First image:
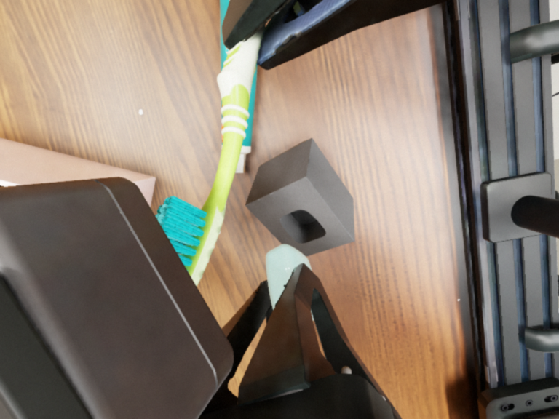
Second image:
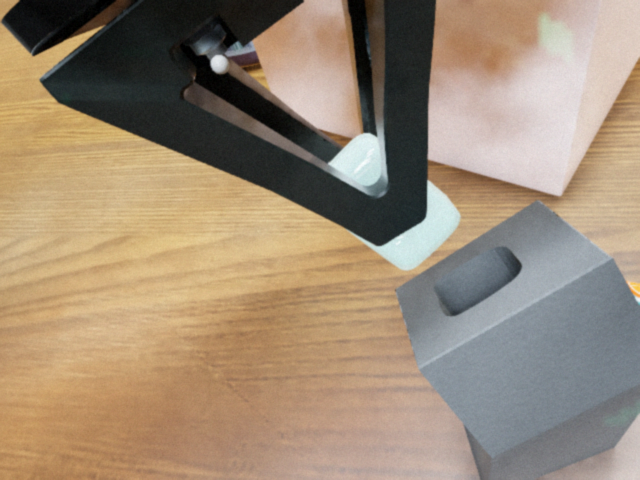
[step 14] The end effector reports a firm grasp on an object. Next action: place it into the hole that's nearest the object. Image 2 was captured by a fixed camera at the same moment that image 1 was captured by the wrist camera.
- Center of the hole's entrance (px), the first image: x=302, y=227
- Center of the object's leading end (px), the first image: x=285, y=254
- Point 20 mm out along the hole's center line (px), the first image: x=298, y=255
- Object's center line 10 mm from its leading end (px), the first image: x=288, y=270
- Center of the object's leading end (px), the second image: x=430, y=237
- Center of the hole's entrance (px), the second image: x=475, y=279
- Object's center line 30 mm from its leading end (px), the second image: x=356, y=177
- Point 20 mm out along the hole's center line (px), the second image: x=436, y=223
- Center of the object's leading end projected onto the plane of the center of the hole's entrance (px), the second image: x=451, y=267
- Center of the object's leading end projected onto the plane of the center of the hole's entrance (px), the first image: x=288, y=237
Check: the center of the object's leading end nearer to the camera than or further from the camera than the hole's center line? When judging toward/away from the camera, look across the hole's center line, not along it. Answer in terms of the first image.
Further
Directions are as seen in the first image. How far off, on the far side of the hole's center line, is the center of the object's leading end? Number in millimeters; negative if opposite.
10.5
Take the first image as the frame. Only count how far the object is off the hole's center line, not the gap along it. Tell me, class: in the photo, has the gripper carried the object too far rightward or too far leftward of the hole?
It has carried it too far leftward.
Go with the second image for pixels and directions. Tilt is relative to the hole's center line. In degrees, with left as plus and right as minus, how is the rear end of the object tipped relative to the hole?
+12.1°
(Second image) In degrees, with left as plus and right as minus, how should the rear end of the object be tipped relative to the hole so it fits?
-12.1°
